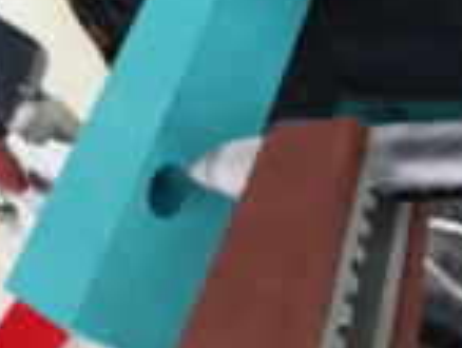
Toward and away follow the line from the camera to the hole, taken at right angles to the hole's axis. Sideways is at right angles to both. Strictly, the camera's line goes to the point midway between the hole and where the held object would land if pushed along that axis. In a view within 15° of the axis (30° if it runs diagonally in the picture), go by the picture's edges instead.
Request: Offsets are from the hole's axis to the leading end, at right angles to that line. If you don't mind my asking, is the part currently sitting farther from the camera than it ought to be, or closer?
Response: farther
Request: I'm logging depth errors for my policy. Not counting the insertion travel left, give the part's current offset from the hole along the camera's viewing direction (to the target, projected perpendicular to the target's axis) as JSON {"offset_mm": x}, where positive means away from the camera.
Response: {"offset_mm": 3}
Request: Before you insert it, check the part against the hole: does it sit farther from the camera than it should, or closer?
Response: Farther
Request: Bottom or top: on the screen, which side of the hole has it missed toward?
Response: top
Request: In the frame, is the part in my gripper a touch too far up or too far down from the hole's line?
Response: up
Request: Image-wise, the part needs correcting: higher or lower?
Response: Lower
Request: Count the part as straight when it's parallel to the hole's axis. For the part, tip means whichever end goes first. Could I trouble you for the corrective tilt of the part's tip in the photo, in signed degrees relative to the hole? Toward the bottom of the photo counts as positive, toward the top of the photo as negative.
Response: -9°
